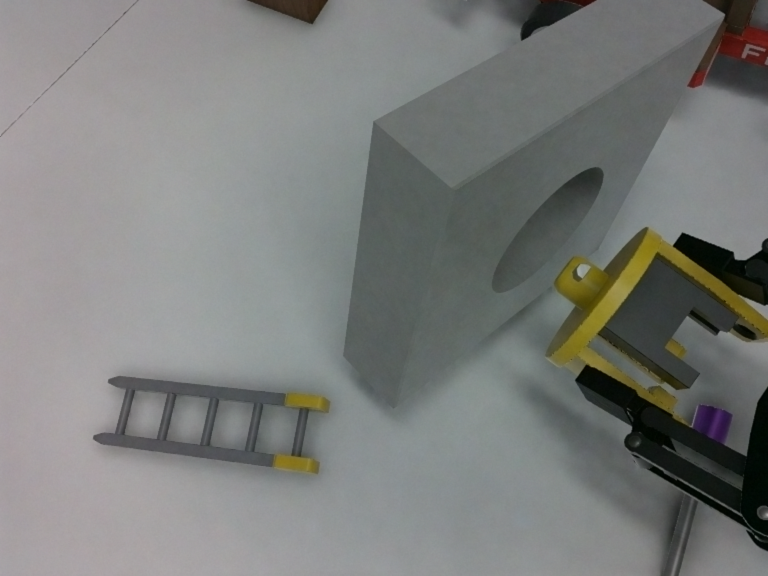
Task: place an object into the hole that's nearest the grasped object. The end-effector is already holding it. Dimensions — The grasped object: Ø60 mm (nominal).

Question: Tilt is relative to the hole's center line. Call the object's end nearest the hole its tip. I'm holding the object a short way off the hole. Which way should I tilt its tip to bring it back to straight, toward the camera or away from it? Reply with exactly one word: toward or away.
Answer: away
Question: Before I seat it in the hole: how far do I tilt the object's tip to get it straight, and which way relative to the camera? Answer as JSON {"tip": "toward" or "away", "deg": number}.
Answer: {"tip": "away", "deg": 16}
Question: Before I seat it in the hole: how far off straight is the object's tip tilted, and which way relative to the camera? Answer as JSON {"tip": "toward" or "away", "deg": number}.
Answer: {"tip": "toward", "deg": 16}
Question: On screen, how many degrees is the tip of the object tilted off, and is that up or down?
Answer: 4°, down
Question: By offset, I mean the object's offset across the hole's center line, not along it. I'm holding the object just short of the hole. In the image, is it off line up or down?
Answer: down
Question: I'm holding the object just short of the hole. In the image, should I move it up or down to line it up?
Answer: up
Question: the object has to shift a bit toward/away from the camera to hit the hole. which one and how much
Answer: away, 11.4 mm
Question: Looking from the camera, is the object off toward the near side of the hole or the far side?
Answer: Near side
